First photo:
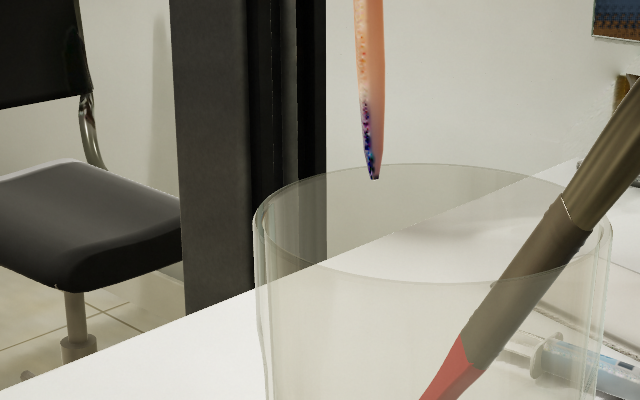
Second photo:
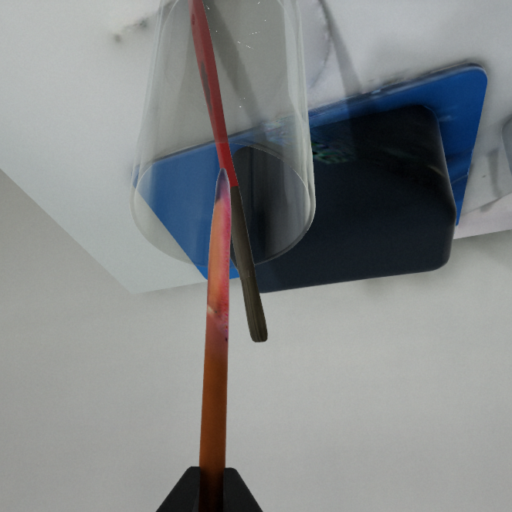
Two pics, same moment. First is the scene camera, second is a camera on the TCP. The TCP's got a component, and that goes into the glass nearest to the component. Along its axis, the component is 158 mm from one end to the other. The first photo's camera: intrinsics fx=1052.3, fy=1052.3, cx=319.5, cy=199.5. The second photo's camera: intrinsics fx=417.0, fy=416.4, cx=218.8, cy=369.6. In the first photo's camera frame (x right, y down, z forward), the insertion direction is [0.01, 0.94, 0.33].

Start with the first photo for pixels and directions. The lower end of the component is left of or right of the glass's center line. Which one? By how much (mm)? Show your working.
Leading end at x=374, y=180, glass at x=430, y=214
Gap along the axis ≈ 0.3 mm
Pushed straight in, it lands at x=374, y=181
Its miss has a component of 56.2 px left
Scale that way ≈ 4.08 px/mm
Offset = 56.2 / 4.08 = 13.8 mm
Answer: 13.8 mm left

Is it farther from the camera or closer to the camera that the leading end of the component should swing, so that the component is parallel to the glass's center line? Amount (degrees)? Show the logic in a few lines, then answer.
If it were straight, the component would be seen about 72° from end-on
It's seen about 76° from end-on
Its rear end leans 76 - 72 = 4° farther from the camera, so its leading end points closer to the camera
Answer: 4 deg farther

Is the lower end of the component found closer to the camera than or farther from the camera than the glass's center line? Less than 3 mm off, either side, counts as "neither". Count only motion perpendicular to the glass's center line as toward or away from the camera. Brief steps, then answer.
The first photo: leading end at x=374, y=180, glass at x=430, y=214
The second photo: leading end at x=223, y=169, glass at x=221, y=217
Let g be the gap along the axis, d the offset away from the first photo's camera, and s the offset to the right in the first photo
s ≈ -13.8 mm
In the first photo it looks 8.4 mm out along the axis: 0.94 g + 0.34 d + 0.01 s = 8.4
In the second photo it looks -17.6 mm out along the axis: 0.76 g - 0.56 d + 0.32 s = -17.6
Solving: g = 0.4 mm, d = 24.1 mm
Answer: farther

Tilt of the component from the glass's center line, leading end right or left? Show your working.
Leading end at x=374, y=180
30 mm back along its center line: x=370, y=63
If it were straight, that would be at x=375, y=65
The difference has a component of 5.2 px left
At about 4.02 px/mm, that's 5.2 / 4.02 = 1.3 mm
Its rear end leans asin(1.3 / 30) = 2° that way, so its leading end points right
Answer: right
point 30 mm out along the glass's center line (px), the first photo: x=433, y=89
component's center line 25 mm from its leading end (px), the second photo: x=221, y=217
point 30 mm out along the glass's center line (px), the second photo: x=219, y=274
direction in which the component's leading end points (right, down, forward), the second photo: [0.03, -0.91, 0.42]
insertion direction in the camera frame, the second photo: [0.03, -0.94, 0.34]
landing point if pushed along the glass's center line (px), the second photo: x=223, y=168
